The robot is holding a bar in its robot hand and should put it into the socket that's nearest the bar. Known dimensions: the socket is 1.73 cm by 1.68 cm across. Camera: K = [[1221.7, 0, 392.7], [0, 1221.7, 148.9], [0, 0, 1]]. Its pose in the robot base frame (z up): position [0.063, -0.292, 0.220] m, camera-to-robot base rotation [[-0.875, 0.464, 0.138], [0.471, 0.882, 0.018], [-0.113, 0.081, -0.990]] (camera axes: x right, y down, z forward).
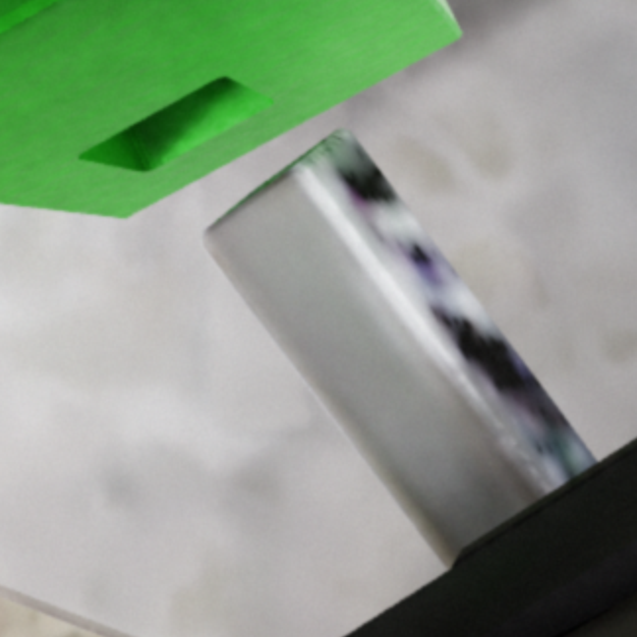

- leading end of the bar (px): [272, 178]
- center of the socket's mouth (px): [182, 127]
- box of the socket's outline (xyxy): [73, 74, 278, 173]
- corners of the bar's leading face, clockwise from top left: [191, 240], [248, 192], [348, 119], [300, 161]
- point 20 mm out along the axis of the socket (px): [263, 305]
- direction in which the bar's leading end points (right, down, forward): [-0.60, -0.80, -0.07]
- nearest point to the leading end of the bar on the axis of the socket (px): [215, 200]
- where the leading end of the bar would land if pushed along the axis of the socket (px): [238, 107]
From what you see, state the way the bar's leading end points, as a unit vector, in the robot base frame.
[0.14, -0.99, 0.08]
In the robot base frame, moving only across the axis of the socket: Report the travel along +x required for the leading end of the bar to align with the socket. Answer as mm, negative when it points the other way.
5.5
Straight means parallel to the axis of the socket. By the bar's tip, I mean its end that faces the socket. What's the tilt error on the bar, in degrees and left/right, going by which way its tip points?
12.2° left
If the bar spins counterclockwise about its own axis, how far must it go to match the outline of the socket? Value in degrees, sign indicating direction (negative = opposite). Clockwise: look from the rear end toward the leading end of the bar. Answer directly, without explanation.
-15.0
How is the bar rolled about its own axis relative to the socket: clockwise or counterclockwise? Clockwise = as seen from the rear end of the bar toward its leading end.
counterclockwise
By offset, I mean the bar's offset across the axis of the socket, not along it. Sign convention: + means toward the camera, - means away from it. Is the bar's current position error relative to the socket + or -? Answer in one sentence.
The error is -.
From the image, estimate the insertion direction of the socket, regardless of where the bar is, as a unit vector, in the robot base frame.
[0.00, -0.98, -0.21]
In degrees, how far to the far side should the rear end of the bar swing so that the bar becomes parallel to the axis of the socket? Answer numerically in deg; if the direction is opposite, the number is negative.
-13.8
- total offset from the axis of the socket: 6.4 mm
